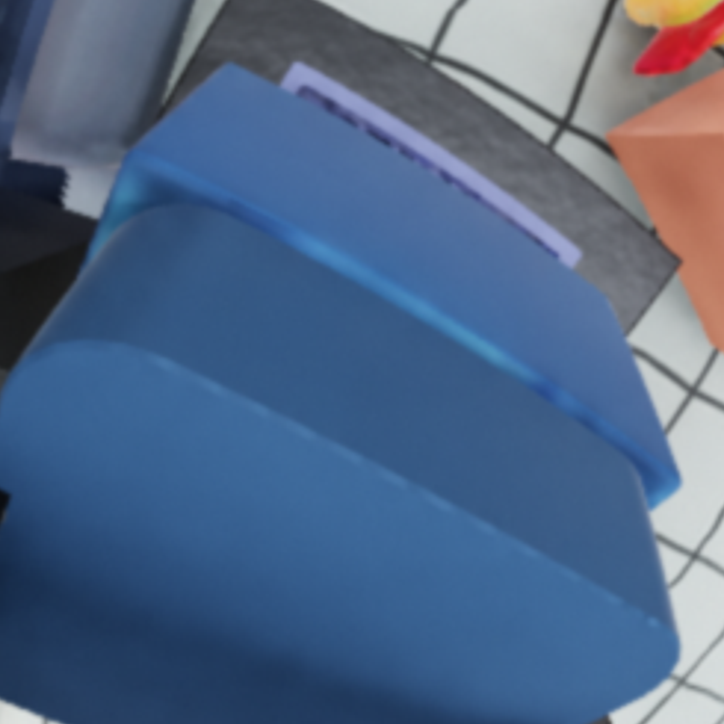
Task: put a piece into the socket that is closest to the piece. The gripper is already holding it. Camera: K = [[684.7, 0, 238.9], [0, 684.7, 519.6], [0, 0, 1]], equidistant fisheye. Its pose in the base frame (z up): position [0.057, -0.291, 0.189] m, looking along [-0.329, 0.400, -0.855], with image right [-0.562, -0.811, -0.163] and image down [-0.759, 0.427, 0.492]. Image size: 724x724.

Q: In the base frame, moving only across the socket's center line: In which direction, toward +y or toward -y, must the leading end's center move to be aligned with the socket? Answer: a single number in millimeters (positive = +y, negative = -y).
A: -3
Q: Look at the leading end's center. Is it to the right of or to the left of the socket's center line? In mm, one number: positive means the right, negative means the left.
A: -5
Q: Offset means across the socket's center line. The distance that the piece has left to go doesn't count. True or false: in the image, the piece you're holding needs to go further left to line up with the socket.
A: False
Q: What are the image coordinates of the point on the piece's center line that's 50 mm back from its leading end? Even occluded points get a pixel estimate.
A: (273, 615)
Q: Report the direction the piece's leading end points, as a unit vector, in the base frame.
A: [0.25, -0.21, -0.95]
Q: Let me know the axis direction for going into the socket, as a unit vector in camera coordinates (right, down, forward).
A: [0.16, -0.49, 0.86]
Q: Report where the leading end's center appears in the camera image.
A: (322, 336)
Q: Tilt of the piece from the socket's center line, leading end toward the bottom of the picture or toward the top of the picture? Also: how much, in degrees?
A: up, 18.7 deg
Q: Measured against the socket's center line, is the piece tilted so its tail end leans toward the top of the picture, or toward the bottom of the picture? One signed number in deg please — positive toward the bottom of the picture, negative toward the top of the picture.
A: 18.7
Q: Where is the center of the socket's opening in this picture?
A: (354, 289)
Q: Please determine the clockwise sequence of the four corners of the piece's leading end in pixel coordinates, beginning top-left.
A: (225, 59), (610, 298), (379, 526), (81, 384)
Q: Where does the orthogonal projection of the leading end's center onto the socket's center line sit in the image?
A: (353, 342)
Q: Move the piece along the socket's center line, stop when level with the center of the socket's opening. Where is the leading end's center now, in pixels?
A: (333, 285)
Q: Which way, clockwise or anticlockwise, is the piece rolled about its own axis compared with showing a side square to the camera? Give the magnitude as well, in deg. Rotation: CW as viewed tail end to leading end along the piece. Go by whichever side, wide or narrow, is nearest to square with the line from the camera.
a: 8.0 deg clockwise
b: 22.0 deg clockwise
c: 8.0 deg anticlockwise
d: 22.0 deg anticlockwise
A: b
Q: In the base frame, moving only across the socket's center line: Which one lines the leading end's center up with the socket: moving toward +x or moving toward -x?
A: -x
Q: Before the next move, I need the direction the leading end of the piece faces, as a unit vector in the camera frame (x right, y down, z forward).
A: [0.18, -0.74, 0.65]
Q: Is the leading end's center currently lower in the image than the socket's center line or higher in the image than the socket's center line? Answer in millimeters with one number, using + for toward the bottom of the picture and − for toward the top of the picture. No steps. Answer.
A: -1
